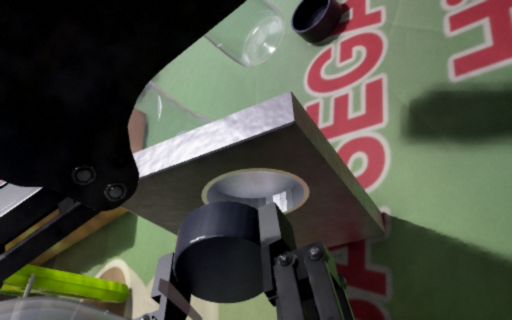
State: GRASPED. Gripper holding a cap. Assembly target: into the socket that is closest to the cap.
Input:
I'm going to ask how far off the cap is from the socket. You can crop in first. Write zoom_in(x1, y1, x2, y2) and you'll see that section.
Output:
zoom_in(50, 20, 350, 320)
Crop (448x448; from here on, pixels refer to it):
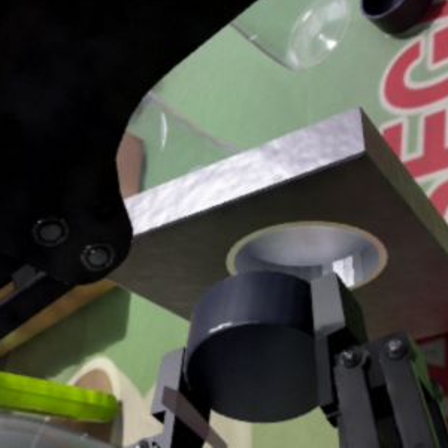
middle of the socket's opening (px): (307, 263)
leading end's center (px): (264, 325)
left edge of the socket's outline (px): (234, 265)
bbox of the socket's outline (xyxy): [234, 225, 379, 294]
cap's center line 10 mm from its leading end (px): (263, 353)
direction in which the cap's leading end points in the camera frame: [-0.02, -0.57, 0.82]
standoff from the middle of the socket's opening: 24.7 mm
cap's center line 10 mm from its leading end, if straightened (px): (264, 360)

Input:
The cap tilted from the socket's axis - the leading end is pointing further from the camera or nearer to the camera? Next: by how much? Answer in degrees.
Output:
further, 22°

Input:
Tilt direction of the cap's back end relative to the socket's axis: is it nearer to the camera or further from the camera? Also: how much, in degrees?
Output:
nearer, 22°

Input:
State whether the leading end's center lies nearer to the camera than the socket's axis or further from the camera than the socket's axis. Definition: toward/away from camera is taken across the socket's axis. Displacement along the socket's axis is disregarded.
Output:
nearer

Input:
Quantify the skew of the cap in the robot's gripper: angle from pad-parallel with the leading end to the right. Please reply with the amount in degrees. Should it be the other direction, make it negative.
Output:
0
